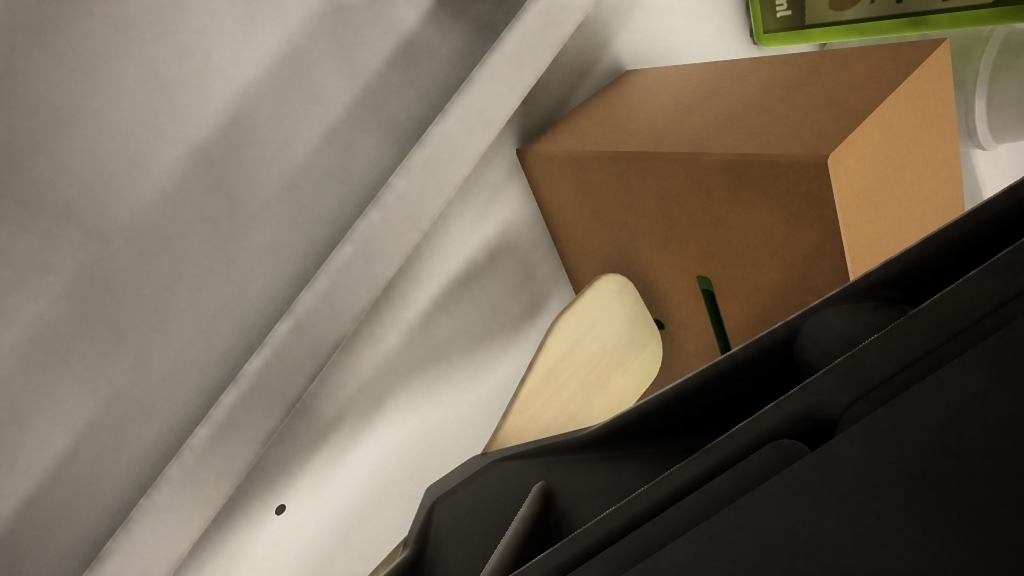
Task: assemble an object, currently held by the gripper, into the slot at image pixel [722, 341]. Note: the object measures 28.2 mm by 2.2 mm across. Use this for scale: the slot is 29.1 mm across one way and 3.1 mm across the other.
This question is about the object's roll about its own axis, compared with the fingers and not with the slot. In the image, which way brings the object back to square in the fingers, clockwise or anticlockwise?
anticlockwise
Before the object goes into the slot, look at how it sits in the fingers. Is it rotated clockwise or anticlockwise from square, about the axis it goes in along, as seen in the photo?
It's rotated clockwise from square.
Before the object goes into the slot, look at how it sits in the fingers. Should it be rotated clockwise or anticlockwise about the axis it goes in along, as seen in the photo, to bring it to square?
It should be rotated anticlockwise.
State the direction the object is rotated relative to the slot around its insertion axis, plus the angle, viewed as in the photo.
counterclockwise, 11°
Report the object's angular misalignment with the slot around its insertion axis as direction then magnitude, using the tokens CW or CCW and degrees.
CCW 11
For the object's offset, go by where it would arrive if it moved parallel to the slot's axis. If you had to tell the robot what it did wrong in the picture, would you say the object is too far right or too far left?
I'd say it's too far left.
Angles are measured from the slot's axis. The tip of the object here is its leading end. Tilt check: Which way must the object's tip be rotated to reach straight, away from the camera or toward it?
The tip must be rotated 4° toward the camera.
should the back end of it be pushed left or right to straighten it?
left
